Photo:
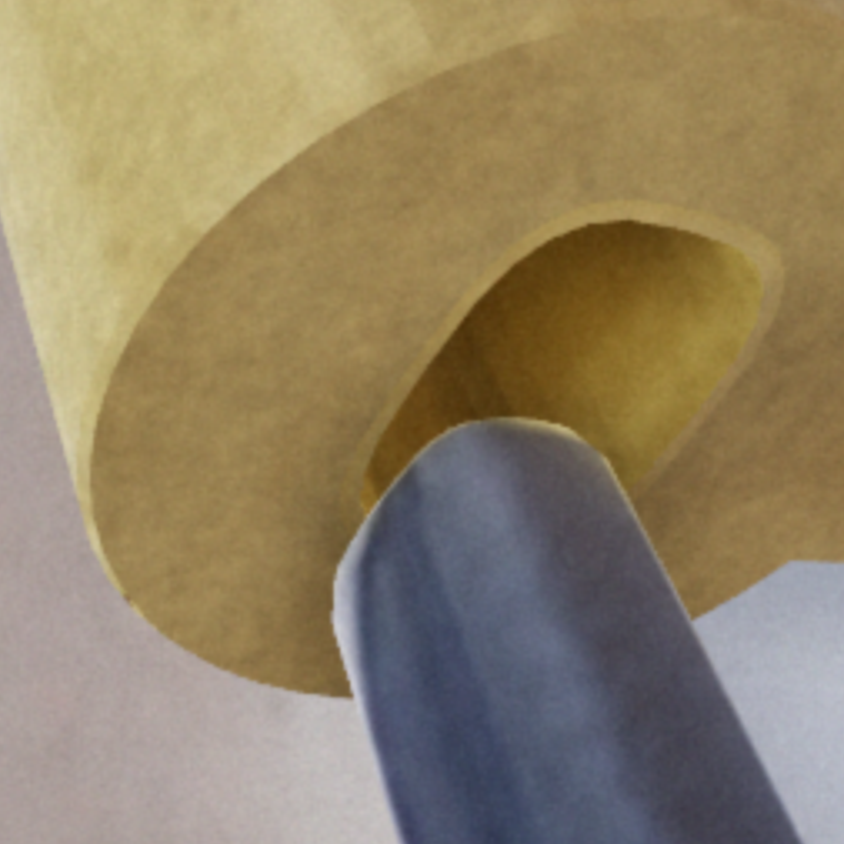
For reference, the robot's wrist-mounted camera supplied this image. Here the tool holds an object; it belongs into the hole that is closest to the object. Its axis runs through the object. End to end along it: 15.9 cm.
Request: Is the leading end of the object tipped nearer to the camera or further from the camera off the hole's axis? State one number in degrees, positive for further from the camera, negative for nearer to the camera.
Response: -3.7
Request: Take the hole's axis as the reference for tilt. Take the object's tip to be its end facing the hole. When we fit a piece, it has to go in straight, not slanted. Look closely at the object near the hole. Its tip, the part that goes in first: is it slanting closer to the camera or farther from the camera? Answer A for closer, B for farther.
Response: A
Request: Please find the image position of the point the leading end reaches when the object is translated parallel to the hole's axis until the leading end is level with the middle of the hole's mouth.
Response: (430, 450)
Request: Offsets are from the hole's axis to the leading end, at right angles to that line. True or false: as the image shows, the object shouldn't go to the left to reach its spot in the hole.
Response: True
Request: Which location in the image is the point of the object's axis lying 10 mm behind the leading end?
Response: (531, 700)
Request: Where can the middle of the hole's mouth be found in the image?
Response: (560, 398)
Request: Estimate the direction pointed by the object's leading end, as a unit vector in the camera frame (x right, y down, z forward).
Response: [-0.31, -0.71, 0.64]
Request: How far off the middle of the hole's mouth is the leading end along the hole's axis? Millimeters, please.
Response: 1 mm
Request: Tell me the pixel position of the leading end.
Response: (441, 478)
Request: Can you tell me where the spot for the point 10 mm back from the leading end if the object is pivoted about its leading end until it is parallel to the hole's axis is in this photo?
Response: (530, 690)
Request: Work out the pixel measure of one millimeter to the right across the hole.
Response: 26.1
